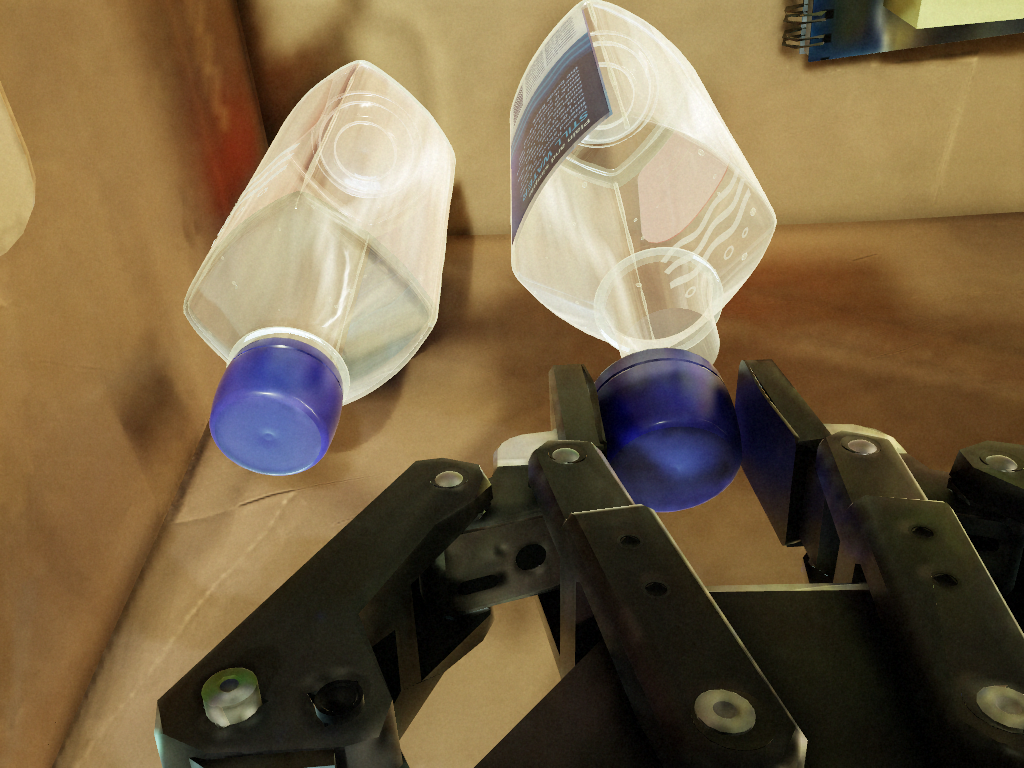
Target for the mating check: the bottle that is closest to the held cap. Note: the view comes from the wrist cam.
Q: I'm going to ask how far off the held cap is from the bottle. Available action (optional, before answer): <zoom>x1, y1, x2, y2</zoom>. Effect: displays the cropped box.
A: <zoom>510, 270, 770, 530</zoom>
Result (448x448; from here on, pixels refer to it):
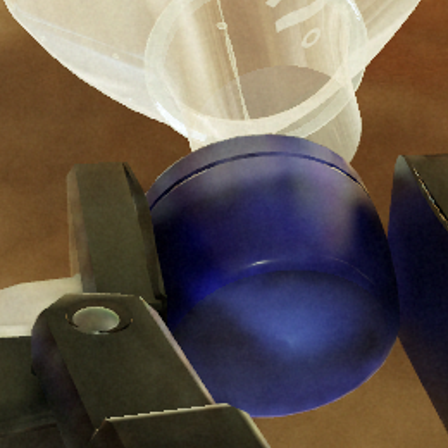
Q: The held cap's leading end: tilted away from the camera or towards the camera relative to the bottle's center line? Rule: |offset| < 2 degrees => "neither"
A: towards
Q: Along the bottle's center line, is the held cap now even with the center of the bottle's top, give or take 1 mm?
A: no
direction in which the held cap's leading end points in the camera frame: [-0.02, -0.67, 0.74]
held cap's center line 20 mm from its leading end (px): (275, 335)
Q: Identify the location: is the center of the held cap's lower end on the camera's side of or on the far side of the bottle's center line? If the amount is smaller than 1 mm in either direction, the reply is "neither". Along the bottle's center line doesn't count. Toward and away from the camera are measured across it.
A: far side
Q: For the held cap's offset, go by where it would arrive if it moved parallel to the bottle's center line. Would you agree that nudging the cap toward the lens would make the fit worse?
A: No
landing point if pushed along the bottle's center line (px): (235, 157)
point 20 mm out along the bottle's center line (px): (302, 233)
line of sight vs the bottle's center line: 38 degrees
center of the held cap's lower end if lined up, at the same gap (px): (293, 198)
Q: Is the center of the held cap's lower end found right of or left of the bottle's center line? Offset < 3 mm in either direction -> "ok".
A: left
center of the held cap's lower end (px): (249, 219)
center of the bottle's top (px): (276, 137)
